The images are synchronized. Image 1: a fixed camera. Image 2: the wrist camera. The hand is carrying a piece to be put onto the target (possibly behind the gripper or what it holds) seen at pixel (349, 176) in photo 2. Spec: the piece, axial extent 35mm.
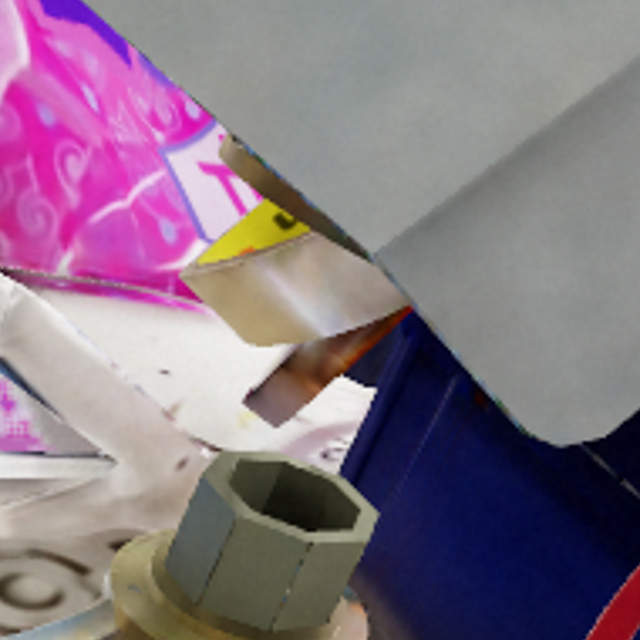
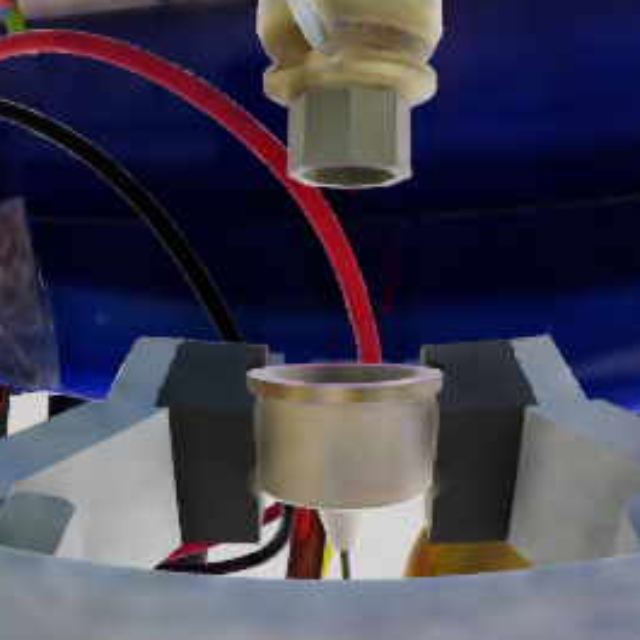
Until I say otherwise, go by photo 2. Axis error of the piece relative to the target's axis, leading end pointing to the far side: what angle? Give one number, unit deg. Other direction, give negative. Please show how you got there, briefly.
Leading end at [344, 373]
20 mm back along its center line: [344, 553]
If it were straight, that would be at [341, 558]
The difference has a component of 4.3 px to the far side
At about 2.41 px/mm, that's 4.3 / 2.41 = 1.8 mm
Its rear end leans asin(1.8 / 20) = 5° that way, so its leading end points to the near side
So: -5
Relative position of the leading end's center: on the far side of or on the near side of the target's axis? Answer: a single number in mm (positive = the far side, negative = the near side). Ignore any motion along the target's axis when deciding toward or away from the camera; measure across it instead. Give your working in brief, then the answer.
Photo 2: leading end at [344, 373], target at [349, 176]
Photo 1: leading end at [360, 229], target at [295, 494]
Let g be the gap along the axis, d the offset away from photo 2's camera, and s the offset to the right in photo 2
s ≈ -0.2 mm
In photo 2 it looks 20.5 mm out along the axis: 0.98 g + 0.21 d = 20.5
In photo 1 it looks -3.5 mm across the axis (right is positive): 0.93 d - 0.36 s = -3.5
Solving: g = 21.7 mm, d = -3.8 mm
So: -3.8
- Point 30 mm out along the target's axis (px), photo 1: [457, 146]
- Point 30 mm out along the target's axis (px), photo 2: [346, 446]
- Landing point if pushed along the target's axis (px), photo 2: [346, 169]
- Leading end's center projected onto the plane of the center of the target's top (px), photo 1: [245, 485]
